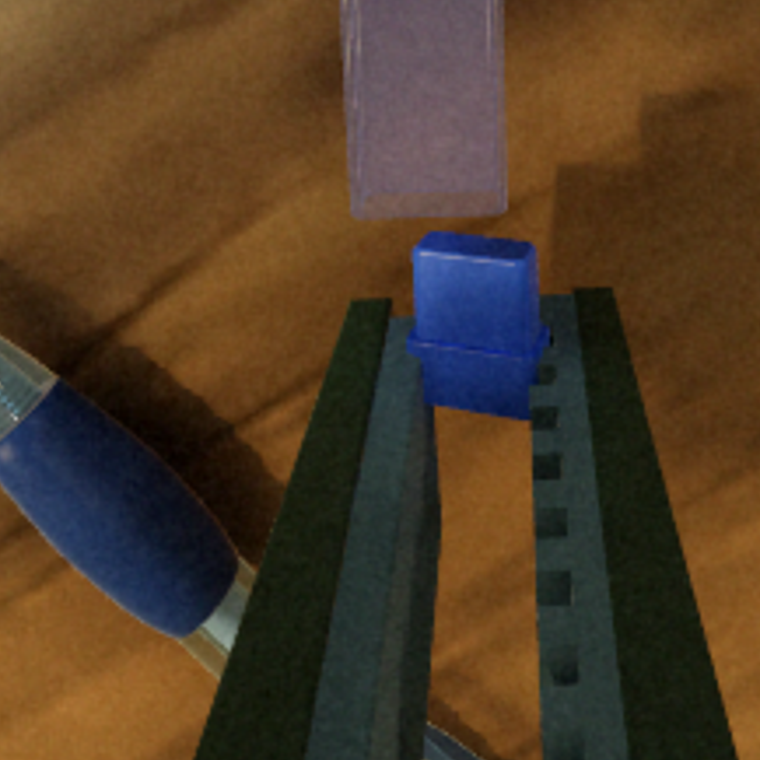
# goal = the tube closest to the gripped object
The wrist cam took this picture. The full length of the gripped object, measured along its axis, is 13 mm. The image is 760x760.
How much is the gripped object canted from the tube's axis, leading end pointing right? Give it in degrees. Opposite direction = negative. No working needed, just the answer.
-1
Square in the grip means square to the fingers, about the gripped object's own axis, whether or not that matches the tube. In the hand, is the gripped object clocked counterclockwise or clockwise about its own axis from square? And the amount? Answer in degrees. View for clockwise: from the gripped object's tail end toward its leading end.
Counterclockwise, 18 deg
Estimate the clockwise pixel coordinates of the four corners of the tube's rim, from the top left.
(367, 193), (499, 188), (499, 211), (358, 216)
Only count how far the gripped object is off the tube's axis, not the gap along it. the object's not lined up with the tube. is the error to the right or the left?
to the right
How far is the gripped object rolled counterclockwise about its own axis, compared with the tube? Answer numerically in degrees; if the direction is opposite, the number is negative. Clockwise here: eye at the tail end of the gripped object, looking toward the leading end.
+18
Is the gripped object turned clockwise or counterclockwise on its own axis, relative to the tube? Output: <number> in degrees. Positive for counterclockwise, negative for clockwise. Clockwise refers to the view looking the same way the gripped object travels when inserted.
+18
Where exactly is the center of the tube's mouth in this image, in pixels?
(431, 202)
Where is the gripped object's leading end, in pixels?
(474, 245)
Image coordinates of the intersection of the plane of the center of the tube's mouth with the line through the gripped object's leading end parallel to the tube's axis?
(472, 174)
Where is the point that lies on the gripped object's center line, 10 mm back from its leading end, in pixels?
(479, 363)
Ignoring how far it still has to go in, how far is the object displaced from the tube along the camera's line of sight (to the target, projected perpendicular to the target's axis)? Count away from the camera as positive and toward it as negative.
+4.5 mm
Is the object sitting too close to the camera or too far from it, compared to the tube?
Too far
